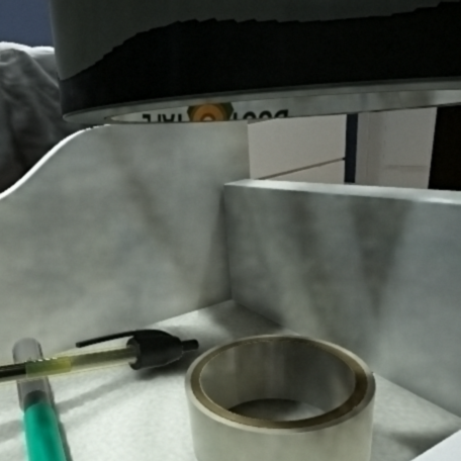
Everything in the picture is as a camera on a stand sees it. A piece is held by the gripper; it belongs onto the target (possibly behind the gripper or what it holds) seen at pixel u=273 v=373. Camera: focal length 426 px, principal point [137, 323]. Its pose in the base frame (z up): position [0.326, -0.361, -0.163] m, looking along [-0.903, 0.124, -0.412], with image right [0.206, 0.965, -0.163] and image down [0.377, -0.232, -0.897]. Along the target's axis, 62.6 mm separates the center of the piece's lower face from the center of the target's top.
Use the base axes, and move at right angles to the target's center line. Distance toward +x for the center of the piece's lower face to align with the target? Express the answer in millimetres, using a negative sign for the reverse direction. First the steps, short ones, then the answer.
Move to the right ≈ -4.1 mm, along [0.47, 0.88, 0.00]
Move further from the camera ≈ -7.7 mm, along [-0.88, 0.47, 0.00]
x: -4.1 × 0.47 + -7.7 × -0.88 = 4.8 mm
=> 4.8
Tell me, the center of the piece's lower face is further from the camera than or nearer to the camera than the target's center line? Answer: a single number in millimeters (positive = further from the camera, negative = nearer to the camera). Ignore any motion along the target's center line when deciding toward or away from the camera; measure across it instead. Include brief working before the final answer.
Bottom at [283, 115], target at [273, 373]
Gap along the axis ≈ 62.6 mm
Pushed straight on, it lands at [288, 359]
Its miss has a component of 14.7 px further from the camera
Scale that way ≈ 1.92 px/mm
Offset = 14.7 / 1.92 = 7.7 mm
=> 7.7
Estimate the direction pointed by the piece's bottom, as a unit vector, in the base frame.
[-0.01, -0.11, -0.99]
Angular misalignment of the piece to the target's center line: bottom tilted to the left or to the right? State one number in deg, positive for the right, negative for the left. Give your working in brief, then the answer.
Bottom at [283, 115]
10 mm back along its center line: [287, 62]
If it were straight, that would be at [282, 63]
The difference has a component of 5.2 px to the right
At about 5.11 px/mm, that's 5.2 / 5.11 = 1.0 mm
Its top leans asin(1.0 / 10) = 6° that way, so its bottom points to the left
=> -6
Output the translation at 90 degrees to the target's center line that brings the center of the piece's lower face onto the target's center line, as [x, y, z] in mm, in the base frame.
[4.8, -7.2, 0.0]
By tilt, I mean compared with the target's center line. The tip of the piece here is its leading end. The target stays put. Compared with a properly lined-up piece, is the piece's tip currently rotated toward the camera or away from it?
The tip is rotated 2° toward the camera.
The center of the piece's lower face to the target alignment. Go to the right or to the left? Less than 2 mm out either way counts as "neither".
Left
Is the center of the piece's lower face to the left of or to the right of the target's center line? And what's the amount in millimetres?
Right, 4.1 mm
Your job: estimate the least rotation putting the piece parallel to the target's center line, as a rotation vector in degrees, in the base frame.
[6, -1, 0]
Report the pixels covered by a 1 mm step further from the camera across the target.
2.0
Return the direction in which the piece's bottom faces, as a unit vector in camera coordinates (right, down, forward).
[0.05, 0.91, 0.41]
